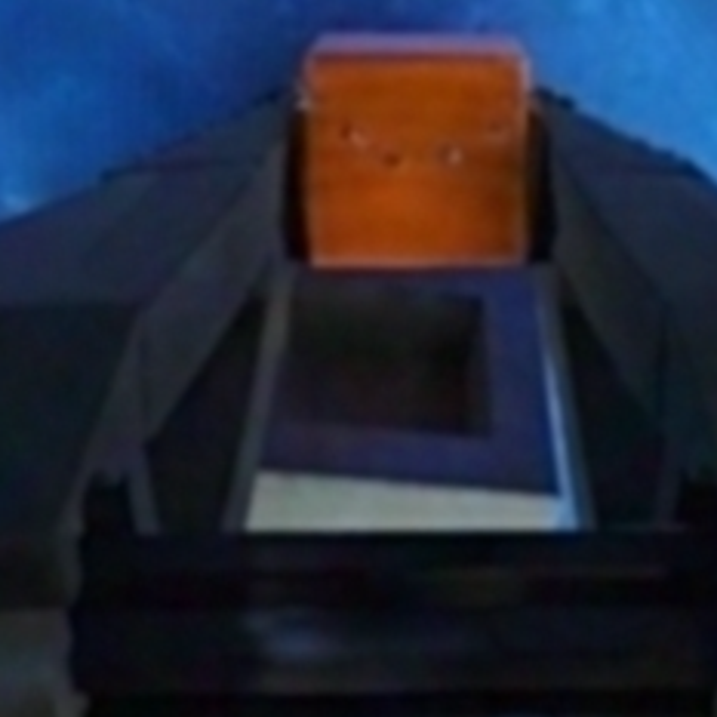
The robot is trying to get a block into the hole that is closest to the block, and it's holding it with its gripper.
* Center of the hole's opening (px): (390, 353)
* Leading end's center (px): (415, 239)
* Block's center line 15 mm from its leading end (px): (415, 121)
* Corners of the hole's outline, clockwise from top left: (296, 275), (484, 296), (494, 440), (281, 419)
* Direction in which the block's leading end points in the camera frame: [-0.01, 0.99, 0.15]
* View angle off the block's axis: 76°
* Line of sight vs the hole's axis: 46°
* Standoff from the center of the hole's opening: 20 mm
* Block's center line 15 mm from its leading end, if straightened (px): (435, 143)
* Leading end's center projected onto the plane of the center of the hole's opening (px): (391, 353)
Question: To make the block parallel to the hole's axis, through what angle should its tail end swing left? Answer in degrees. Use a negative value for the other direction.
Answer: -11
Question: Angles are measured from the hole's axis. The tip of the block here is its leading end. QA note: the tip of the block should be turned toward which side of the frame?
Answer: Left
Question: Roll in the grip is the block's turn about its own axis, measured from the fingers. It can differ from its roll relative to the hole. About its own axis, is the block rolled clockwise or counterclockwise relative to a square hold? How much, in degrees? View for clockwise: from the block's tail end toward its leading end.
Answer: 0°
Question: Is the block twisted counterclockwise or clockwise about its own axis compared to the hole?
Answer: Clockwise
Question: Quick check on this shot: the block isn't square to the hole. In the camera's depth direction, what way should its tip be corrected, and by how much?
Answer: Away from the camera, 25°
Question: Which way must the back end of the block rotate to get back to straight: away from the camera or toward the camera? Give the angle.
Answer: Toward the camera, 25°
